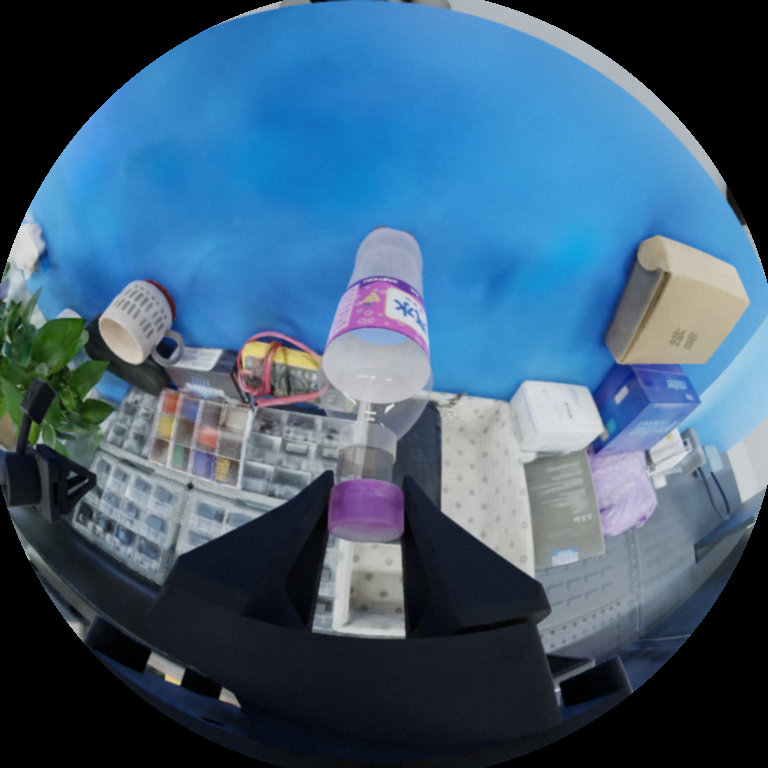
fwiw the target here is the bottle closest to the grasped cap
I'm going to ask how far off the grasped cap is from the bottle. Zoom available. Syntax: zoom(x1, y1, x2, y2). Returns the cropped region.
zoom(300, 430, 440, 570)
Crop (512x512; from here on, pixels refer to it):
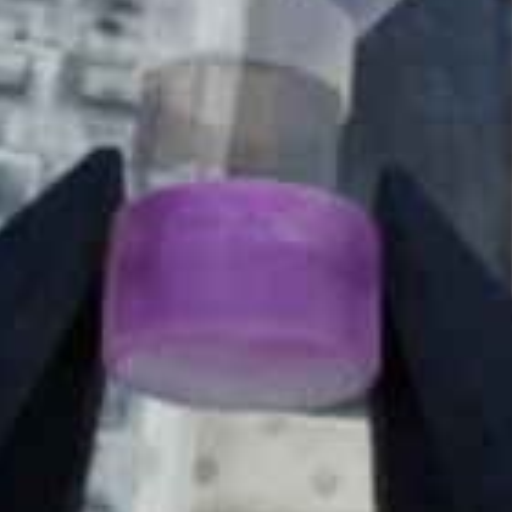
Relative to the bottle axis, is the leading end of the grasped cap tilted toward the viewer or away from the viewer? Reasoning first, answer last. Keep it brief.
If it were straight, the grasped cap would be seen about 75° from end-on
It's seen about 65° from end-on
Its tail end leans 75 - 65 = 10° toward the viewer, so its leading end points away from the viewer
Answer: Away
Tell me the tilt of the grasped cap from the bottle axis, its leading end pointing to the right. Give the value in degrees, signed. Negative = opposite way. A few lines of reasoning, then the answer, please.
Leading end at (244, 239)
10 mm back along its center line: (241, 321)
If it were straight, that would be at (236, 324)
The difference has a component of 4.8 px to the right
At about 9.28 px/mm, that's 4.8 / 9.28 = 0.5 mm
Its tail end leans asin(0.5 / 10) = 3° that way, so its leading end points to the left
Answer: -3
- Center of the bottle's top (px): (231, 196)
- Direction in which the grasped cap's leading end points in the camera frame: [0.00, -0.66, 0.75]
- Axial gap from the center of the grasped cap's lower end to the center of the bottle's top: 5.2 mm
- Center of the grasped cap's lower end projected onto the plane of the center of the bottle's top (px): (248, 197)
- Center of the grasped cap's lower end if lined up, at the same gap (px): (227, 238)
